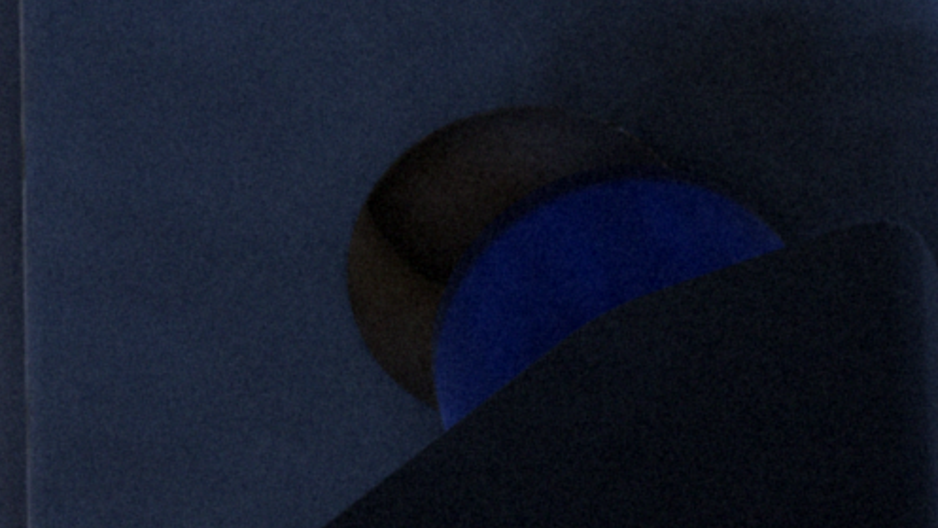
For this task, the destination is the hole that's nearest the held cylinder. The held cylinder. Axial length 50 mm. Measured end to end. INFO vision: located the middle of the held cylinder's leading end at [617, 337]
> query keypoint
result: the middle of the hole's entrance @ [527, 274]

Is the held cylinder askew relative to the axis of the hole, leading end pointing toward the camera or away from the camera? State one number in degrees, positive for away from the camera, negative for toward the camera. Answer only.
1
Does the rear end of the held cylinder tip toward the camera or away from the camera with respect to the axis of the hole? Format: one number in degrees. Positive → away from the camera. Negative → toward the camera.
-1
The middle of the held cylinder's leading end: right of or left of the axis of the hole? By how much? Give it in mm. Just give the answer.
Right, 3.6 mm
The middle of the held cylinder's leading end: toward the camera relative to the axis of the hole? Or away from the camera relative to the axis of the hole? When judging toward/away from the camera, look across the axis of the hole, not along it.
Toward
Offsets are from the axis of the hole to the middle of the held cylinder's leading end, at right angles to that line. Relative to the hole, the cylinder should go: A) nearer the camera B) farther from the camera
B
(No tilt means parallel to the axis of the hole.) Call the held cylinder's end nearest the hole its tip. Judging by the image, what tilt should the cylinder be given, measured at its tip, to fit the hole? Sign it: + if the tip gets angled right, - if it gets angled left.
7°
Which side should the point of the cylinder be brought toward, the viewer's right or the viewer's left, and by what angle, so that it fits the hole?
The viewer's right, 7°
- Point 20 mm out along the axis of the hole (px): [554, 514]
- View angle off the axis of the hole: 26°
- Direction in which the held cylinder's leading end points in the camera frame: [-0.17, -0.30, 0.94]
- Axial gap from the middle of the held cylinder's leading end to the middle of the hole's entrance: 8.7 mm
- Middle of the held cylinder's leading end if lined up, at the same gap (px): [537, 364]
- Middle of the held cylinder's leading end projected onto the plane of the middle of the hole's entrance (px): [599, 249]
